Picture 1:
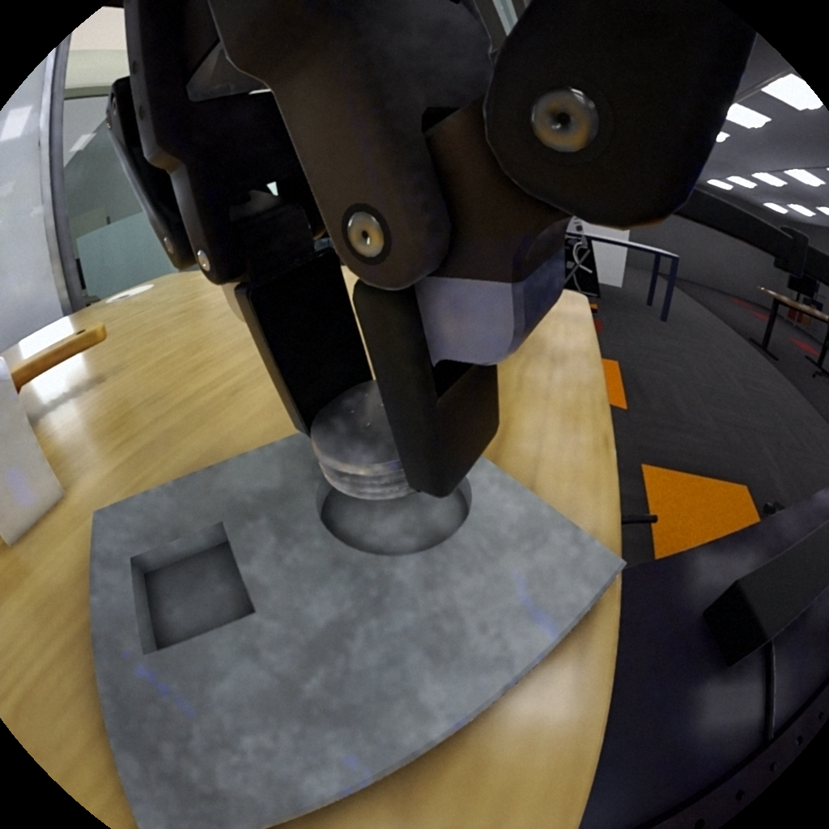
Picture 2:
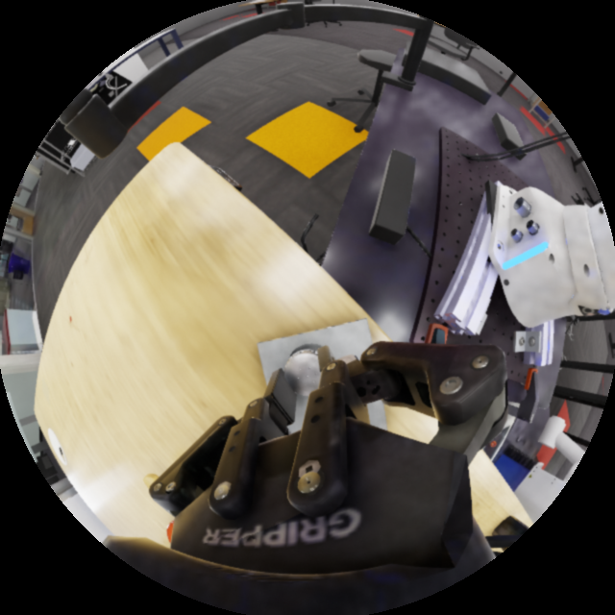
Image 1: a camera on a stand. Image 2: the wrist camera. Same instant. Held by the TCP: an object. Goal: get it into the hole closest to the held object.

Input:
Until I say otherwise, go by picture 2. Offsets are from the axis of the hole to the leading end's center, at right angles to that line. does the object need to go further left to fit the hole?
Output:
no
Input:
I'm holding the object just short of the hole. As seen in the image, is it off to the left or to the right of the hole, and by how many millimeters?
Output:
To the left, 1.9 mm
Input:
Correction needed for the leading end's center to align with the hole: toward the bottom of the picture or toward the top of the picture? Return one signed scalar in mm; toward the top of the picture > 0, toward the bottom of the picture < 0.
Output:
-0.3
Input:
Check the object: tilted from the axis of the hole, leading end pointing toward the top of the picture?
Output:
Yes
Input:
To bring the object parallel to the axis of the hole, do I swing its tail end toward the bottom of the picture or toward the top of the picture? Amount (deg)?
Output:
8° up
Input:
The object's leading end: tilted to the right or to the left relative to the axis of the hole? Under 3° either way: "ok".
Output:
ok
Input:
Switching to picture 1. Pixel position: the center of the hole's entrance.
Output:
x=393, y=490
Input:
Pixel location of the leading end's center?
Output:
x=389, y=446
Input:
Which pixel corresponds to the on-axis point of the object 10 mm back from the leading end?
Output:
x=381, y=407
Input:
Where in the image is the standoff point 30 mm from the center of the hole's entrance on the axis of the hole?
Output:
x=389, y=373
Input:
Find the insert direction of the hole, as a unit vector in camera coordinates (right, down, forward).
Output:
[-0.01, 0.84, 0.55]
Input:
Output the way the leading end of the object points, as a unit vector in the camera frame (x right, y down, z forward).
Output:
[0.13, 0.81, 0.57]
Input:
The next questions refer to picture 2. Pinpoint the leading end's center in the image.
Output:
x=308, y=370
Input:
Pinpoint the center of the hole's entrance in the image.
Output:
x=311, y=367
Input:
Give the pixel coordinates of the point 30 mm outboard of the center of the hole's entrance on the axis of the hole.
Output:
x=310, y=377
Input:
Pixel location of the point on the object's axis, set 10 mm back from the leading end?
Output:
x=307, y=376
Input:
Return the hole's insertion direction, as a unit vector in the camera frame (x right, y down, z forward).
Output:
[0.03, 0.09, 1.00]
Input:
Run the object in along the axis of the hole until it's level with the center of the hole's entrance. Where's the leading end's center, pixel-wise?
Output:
x=308, y=367
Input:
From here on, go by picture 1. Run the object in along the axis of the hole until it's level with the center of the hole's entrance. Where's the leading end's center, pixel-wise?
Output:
x=391, y=485
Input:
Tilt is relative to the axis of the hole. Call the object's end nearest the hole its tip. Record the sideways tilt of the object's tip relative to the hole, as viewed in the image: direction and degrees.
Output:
Right, 8°
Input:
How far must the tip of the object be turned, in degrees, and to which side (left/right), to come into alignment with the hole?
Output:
8 degrees, left
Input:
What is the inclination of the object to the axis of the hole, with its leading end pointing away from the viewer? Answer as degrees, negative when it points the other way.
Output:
1
